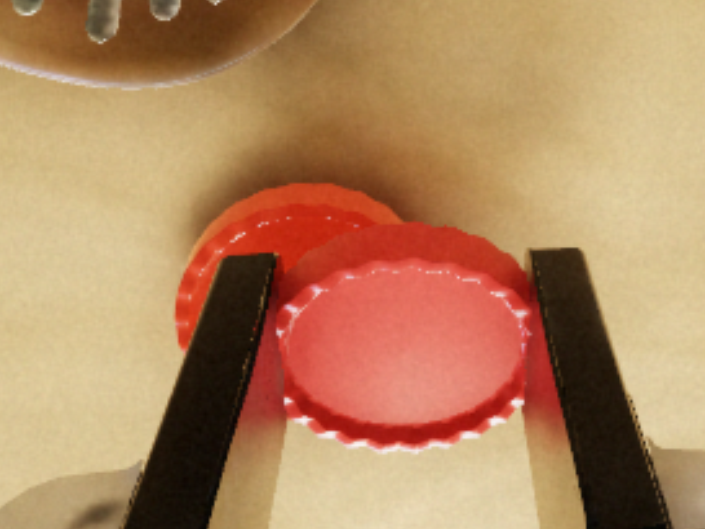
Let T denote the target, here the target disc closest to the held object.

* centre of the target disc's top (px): (304, 318)
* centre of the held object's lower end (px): (406, 320)
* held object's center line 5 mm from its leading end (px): (405, 356)
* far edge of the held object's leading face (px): (400, 408)
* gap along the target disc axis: 7.4 mm
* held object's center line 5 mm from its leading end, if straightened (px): (407, 349)
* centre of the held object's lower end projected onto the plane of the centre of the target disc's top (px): (404, 283)
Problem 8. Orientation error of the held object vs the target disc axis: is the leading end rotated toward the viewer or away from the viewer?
toward
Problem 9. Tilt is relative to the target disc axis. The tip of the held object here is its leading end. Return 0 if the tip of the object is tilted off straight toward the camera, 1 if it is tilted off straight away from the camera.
0
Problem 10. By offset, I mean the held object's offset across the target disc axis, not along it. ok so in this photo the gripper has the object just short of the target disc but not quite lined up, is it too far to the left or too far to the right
too far to the right
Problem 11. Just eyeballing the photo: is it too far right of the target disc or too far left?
It's too far right.
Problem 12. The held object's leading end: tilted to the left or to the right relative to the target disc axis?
right
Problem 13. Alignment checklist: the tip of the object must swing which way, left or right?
left
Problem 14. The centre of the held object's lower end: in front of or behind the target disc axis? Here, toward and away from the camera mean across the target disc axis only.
in front
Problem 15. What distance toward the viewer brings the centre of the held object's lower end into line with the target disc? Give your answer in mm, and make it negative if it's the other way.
-4.9
